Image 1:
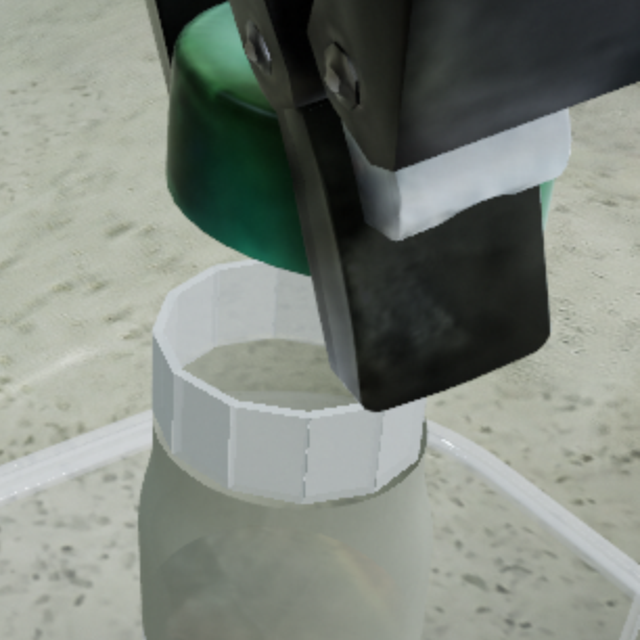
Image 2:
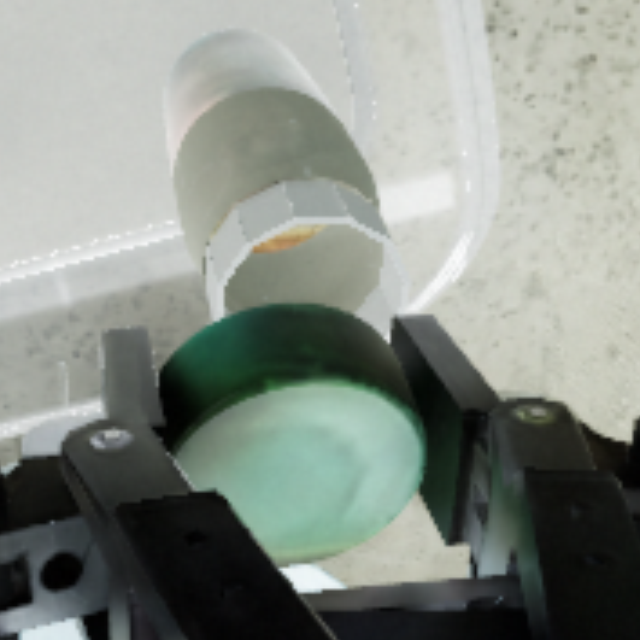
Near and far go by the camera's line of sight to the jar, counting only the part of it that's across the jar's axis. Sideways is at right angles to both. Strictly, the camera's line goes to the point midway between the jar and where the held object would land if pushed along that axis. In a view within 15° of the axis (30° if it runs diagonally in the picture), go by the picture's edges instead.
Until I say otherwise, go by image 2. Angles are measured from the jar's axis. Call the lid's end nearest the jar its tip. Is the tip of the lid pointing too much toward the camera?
Yes
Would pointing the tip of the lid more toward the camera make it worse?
Yes
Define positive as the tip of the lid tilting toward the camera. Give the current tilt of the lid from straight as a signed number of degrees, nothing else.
3
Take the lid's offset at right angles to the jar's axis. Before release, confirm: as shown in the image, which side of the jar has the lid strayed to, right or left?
Left
